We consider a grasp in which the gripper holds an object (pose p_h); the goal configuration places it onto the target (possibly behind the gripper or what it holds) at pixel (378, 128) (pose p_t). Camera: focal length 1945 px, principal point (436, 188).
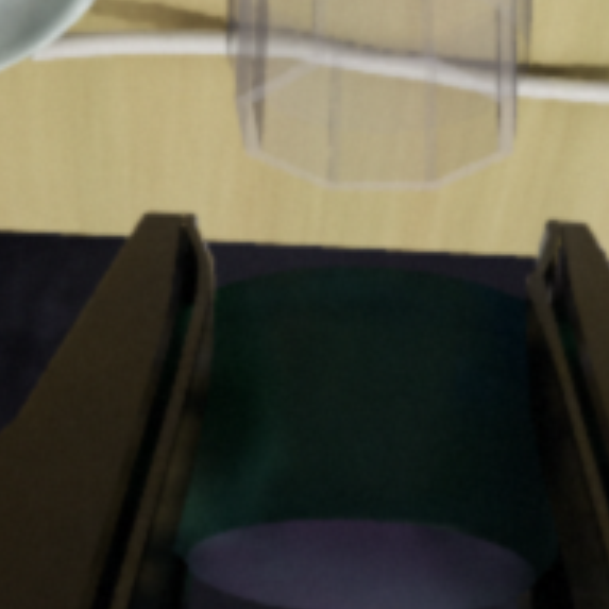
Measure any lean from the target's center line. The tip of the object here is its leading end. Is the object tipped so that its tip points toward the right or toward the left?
Its tip points toward the right.

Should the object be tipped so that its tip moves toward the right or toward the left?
Its tip should move toward the left.

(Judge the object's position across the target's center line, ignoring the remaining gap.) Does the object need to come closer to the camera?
Yes.

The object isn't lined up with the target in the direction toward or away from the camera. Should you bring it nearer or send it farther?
Nearer
